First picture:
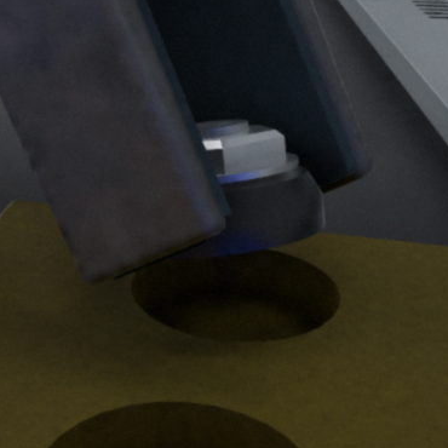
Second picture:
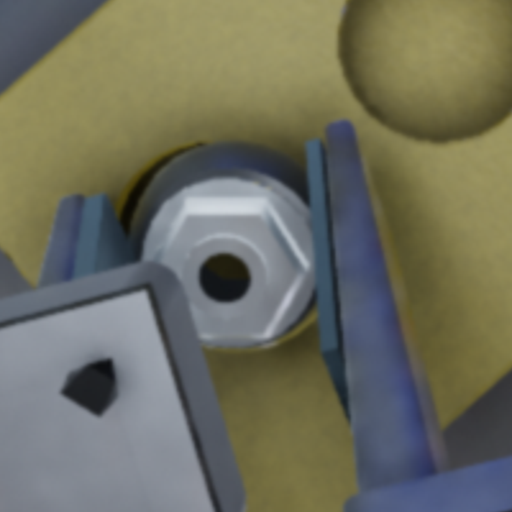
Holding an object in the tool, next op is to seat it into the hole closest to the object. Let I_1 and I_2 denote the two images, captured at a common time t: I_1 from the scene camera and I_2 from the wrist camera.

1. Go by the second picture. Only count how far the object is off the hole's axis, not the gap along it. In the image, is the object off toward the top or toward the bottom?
Top

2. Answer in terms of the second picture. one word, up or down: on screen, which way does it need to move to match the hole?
down

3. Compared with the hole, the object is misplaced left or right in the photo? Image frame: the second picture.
Right

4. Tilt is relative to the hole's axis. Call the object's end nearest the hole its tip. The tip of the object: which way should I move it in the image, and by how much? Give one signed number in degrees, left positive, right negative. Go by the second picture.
1.7°

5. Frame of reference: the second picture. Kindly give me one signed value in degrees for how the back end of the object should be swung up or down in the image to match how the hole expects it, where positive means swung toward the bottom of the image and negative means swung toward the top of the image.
-15.7°

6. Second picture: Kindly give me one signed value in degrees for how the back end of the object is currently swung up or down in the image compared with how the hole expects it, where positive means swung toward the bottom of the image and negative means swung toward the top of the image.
+15.7°

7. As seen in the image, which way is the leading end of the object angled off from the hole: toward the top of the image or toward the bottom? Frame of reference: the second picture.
top
